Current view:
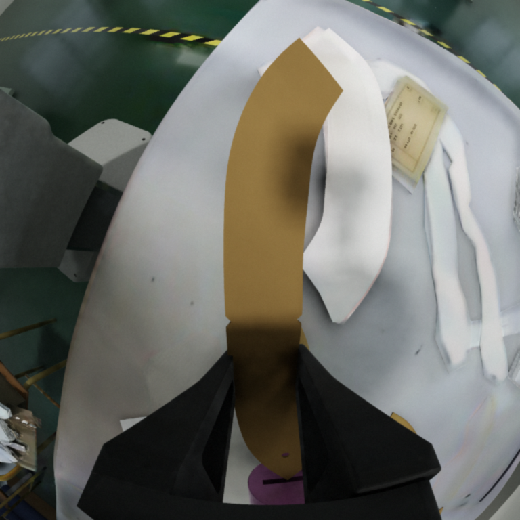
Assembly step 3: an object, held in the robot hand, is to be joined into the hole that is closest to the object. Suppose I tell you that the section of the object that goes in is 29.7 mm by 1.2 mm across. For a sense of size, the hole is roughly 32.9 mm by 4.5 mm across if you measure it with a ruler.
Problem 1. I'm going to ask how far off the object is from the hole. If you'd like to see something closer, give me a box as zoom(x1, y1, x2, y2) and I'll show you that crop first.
zoom(210, 360, 370, 520)
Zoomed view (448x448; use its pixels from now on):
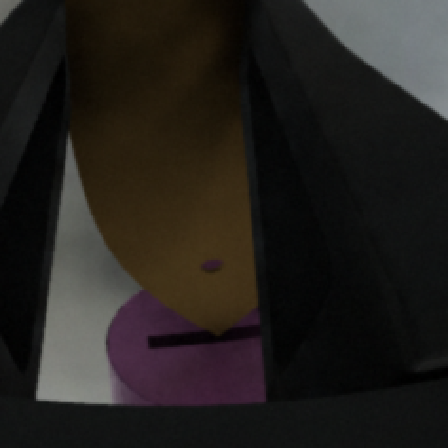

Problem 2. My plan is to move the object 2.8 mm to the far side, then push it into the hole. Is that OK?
Not yet. Swing the object's tail end 2° left and 11° to the far side, pivoting on its leading end. Then make that move, and slide it straight in.

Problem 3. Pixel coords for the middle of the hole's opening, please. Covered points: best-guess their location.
(219,335)

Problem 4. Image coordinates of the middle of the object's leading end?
(217,334)

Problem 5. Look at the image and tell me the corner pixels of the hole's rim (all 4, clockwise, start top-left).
(147,336), (286,319), (291,331), (149,349)

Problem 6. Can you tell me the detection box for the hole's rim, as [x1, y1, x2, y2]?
[147, 319, 291, 349]

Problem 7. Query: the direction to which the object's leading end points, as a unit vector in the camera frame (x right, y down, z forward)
[0.00, 0.98, 0.18]

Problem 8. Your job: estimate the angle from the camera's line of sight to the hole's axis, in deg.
42

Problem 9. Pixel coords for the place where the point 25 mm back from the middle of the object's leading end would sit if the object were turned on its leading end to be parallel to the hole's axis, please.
(220,261)

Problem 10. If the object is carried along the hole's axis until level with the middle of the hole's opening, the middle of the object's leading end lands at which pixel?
(217,343)

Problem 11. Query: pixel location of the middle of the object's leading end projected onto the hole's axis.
(220,326)
